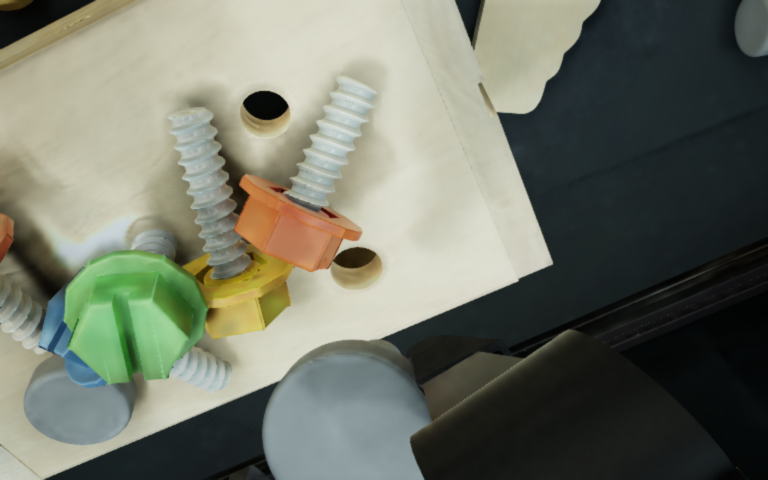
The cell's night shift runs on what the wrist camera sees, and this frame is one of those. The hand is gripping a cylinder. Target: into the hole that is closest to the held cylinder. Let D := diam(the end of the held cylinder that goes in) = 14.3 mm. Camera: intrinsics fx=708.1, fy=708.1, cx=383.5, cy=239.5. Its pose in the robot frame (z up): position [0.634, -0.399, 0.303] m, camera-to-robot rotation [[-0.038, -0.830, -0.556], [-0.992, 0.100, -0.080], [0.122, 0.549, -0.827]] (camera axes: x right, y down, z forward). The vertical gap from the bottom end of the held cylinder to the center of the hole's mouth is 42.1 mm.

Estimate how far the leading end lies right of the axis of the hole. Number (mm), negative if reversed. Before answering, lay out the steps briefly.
Leading end at (377, 365), hole at (356, 269)
Gap along the axis ≈ 42.1 mm
Pushed straight in, it lands at (361, 270)
Its miss has a component of 5.0 px right
Scale that way ≈ 3.26 px/mm
Offset = 5.0 / 3.26 = 1.5 mm
So: 1.5

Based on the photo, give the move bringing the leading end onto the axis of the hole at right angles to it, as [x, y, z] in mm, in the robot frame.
[0.7, 1.6, 0.0]

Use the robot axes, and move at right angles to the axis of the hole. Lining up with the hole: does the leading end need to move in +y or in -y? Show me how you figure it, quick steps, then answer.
Move right ≈ -1.5 mm, along [0.07, -1.00, 0.00]
Move away from the camera ≈ -0.8 mm, along [-1.00, -0.07, 0.00]
y: -1.5 × -1.0 + -0.8 × -0.07 = 1.6 mm
So: +y

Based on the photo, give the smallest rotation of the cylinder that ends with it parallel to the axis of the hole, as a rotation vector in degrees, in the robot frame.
[11, -30, 0]

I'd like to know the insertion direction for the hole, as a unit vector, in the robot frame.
[0.00, 0.00, -1.00]

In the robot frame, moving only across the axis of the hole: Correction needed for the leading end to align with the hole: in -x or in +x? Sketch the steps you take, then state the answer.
Move right ≈ -1.5 mm, along [0.07, -1.00, 0.00]
Move away from the camera ≈ -0.8 mm, along [-1.00, -0.07, 0.00]
x: -1.5 × 0.07 + -0.8 × -1.0 = 0.7 mm
So: +x

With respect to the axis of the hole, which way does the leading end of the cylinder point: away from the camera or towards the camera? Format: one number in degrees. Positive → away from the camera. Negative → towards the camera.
31

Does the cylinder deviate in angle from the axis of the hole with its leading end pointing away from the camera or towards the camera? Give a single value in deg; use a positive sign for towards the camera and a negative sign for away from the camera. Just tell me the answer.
-31
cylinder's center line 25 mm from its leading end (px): (366, 392)
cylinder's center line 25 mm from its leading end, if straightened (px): (390, 441)
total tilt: 32°
